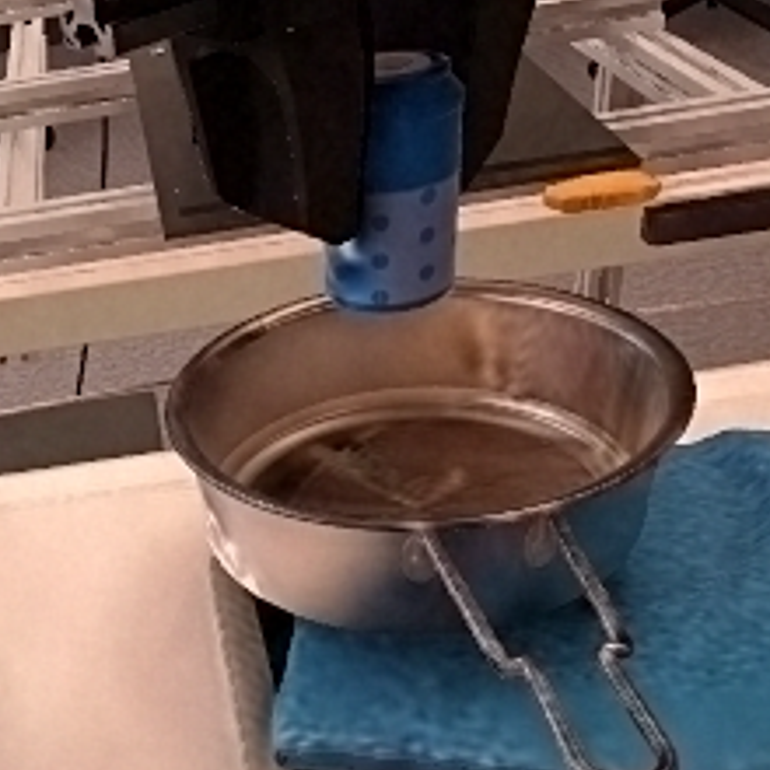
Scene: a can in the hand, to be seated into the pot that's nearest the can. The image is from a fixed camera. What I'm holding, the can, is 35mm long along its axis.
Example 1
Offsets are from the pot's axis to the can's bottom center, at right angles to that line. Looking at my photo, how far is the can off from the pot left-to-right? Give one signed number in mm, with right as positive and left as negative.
-5.0 mm
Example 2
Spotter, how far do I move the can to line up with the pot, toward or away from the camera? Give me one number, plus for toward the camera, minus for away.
-16.2 mm
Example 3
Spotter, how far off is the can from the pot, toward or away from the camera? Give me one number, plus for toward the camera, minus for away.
+16.2 mm
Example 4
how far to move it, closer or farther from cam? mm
farther, 16.2 mm
